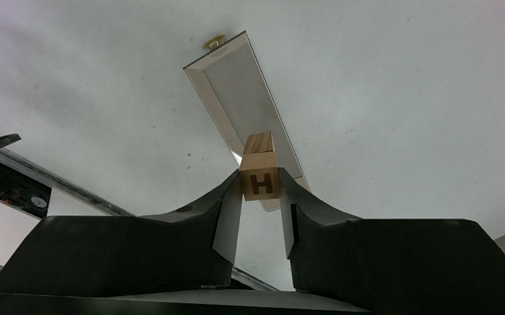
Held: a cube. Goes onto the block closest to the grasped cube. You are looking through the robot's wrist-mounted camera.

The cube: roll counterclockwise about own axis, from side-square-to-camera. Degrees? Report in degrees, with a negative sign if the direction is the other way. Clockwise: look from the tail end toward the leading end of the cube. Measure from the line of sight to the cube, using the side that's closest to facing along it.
10

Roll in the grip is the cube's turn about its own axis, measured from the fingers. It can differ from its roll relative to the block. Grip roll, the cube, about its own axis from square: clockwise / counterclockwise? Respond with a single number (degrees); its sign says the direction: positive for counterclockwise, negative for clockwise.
6

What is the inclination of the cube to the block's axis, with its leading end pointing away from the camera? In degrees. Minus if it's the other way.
1

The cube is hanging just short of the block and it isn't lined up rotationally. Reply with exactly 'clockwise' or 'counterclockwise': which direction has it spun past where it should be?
clockwise
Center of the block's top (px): (260, 166)
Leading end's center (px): (260, 167)
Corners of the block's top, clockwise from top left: (242, 155), (273, 149), (278, 176), (249, 181)
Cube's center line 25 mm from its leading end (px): (260, 181)
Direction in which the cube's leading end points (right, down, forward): [0.06, -0.43, 0.90]
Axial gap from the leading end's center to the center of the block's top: 4 mm
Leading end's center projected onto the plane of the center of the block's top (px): (261, 164)
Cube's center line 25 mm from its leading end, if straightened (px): (260, 182)
